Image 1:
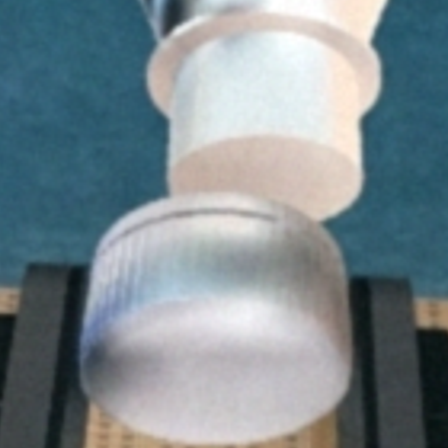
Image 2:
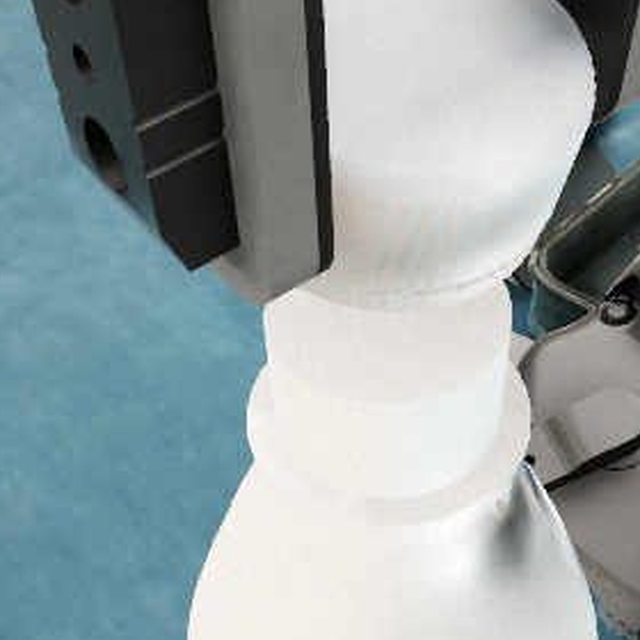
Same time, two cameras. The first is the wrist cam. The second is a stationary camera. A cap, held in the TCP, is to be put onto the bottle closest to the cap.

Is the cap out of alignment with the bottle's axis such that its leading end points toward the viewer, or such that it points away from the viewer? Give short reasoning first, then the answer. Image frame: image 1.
Leading end at [220, 270]
10 mm back along its center line: [218, 335]
If it were straight, that would be at [219, 342]
The difference has a component of 5.6 px toward the viewer
At about 2.91 px/mm, that's 5.6 / 2.91 = 1.9 mm
Its tail end leans asin(1.9 / 10) = 11° that way, so its leading end points away from the viewer
Answer: Away
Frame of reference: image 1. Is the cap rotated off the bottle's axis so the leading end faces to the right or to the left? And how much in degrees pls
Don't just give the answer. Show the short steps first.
Leading end at [220, 270]
10 mm back along its center line: [218, 335]
If it were straight, that would be at [219, 342]
The difference has a component of 0.8 px to the left
At about 8.07 px/mm, that's 0.8 / 8.07 = 0.1 mm
Its tail end leans asin(0.1 / 10) = 1° that way, so its leading end points to the right
Answer: Right, 1°
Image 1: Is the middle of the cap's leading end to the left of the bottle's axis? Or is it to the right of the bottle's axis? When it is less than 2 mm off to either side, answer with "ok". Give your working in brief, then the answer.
Leading end at [220, 270], bottle at [265, 187]
Gap along the axis ≈ 8.6 mm
Pushed straight on, it lands at [221, 211]
Its miss has a component of 43.7 px to the left
Scale that way ≈ 7.58 px/mm
Offset = 43.7 / 7.58 = 5.8 mm
Answer: Left
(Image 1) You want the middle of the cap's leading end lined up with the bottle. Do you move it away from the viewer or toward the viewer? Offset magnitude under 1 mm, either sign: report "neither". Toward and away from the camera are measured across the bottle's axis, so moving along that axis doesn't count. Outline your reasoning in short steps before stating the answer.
Image 1: leading end at [220, 270], bottle at [265, 187]
Image 2: leading end at [383, 186], bottle at [385, 309]
Let g be the gap along the axis, d the offset away from image 1's camera, and s the offset to the right in image 1
s ≈ -5.8 mm
In image 1 it looks 10.8 mm out along the axis: 0.87 g + 0.49 d + 0.01 s = 10.8
In image 2 it looks -0.2 mm across the axis (right is positive): -0.67 d - 0.74 s = -0.2
Solving: g = 8.7 mm, d = 6.7 mm
Answer: Toward
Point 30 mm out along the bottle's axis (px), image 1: [266, 416]
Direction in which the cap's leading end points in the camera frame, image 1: [-0.04, -0.74, 0.67]
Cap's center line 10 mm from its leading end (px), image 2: [398, 110]
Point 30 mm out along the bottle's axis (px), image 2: [386, 42]
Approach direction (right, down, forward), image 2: [0.11, 0.61, 0.79]
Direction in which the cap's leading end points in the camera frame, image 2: [-0.02, 0.49, 0.87]
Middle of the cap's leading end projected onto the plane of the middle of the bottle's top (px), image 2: [383, 250]
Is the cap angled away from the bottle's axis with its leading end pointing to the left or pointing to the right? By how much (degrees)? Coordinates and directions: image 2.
Left, 8°
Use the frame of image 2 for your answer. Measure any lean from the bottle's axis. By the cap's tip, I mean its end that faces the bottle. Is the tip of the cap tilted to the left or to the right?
The tip is tilted to the left.
